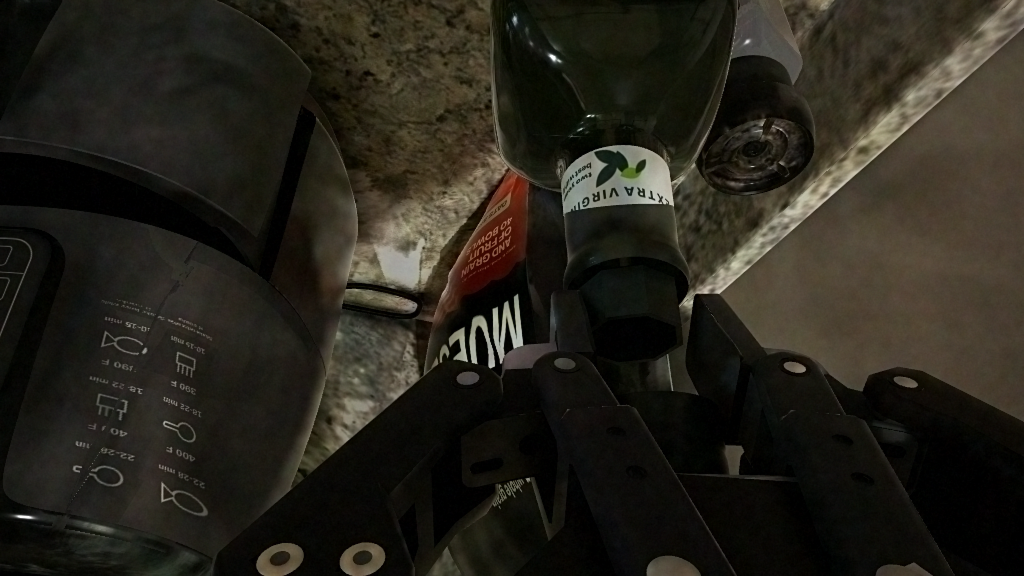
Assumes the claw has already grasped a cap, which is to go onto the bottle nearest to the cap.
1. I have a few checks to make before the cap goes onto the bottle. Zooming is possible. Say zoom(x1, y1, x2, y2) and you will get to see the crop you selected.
zoom(510, 280, 770, 540)
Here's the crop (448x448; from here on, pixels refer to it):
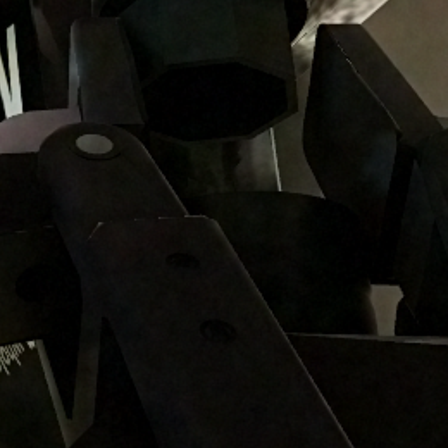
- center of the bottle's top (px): [210, 103]
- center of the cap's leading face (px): [238, 233]
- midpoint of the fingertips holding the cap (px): [212, 77]
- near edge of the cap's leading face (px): [234, 190]
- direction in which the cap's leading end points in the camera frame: [0.01, -0.87, 0.50]
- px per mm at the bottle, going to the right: 7.2
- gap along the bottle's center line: 19.6 mm
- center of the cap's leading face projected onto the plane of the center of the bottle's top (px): [223, 103]

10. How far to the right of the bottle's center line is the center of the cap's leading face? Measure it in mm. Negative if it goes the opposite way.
1.8

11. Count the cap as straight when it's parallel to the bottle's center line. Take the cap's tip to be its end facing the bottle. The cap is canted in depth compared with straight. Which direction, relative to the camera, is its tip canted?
Toward the camera

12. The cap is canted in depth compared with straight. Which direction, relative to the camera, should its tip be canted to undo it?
Away from the camera

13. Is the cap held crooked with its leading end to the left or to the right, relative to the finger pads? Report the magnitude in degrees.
left, 1°
